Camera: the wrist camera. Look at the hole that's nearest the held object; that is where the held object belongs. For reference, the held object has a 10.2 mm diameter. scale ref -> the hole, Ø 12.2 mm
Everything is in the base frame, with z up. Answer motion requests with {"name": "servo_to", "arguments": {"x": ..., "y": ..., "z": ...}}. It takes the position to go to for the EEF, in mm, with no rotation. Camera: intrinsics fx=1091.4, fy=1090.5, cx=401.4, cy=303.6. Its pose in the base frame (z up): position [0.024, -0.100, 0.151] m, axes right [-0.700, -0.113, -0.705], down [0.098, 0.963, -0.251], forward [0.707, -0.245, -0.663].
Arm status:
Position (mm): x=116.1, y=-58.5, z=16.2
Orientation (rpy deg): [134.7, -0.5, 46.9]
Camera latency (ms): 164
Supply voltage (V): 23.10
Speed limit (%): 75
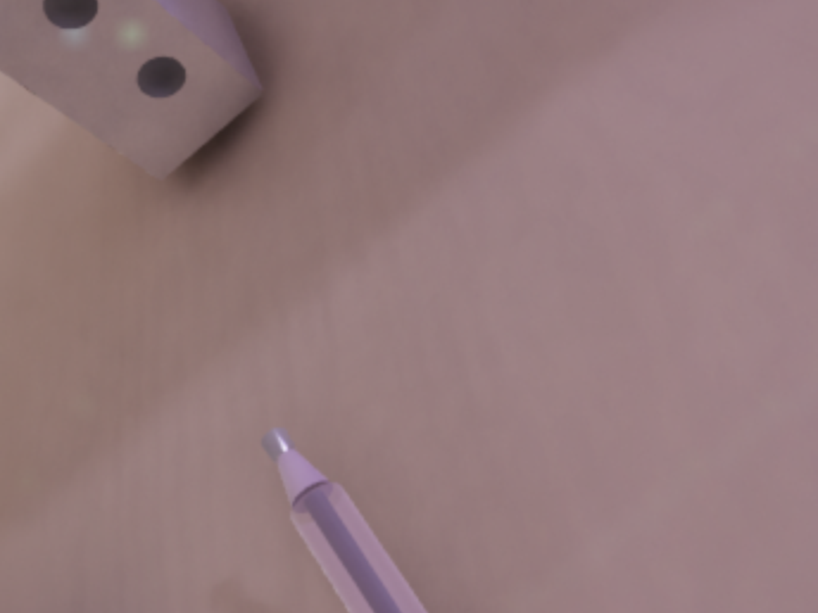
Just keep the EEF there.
{"name": "servo_to", "arguments": {"x": 116.1, "y": -58.5, "z": 16.2}}
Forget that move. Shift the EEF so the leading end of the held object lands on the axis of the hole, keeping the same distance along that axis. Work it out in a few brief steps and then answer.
Now at x=116.1, y=-58.5, z=16.2
Move by x=0.6, y=0.5, z=-4.9
x: 116.1 + 0.6 = 116.7
y: -58.5 + 0.5 = -58.0
z: 16.2 - 4.9 = 11.3
Answer: {"name": "servo_to", "arguments": {"x": 116.7, "y": -58.0, "z": 11.3}}
